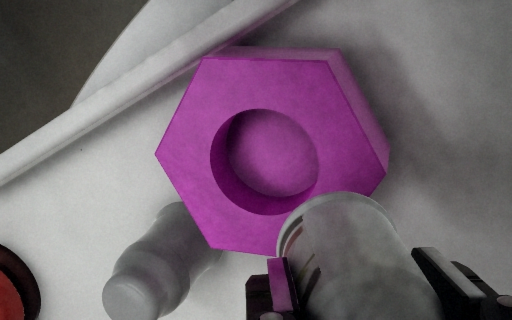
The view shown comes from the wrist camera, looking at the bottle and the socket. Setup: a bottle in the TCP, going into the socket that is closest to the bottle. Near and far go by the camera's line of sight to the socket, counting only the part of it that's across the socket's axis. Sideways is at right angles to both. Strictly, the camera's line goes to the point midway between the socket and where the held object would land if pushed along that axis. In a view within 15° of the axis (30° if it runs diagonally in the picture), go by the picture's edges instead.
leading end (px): (336, 247)
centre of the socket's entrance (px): (262, 163)
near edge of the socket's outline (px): (285, 115)
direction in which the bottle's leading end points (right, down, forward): [-0.04, -0.28, 0.96]
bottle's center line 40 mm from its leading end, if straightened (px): (318, 312)
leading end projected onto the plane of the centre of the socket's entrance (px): (347, 208)
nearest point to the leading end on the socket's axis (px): (237, 194)

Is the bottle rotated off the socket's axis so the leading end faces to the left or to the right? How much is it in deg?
left, 15.6°

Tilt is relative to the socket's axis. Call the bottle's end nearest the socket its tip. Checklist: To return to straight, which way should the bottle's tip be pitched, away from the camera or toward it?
The tip should be pitched 10.0° toward the camera.

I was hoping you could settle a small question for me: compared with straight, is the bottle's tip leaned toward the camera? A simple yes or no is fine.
No

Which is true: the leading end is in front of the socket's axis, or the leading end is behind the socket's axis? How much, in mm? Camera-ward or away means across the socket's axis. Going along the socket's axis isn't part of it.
0 mm

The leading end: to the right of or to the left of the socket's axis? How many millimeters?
right, 41 mm

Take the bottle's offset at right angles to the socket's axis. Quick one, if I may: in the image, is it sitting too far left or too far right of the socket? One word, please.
right
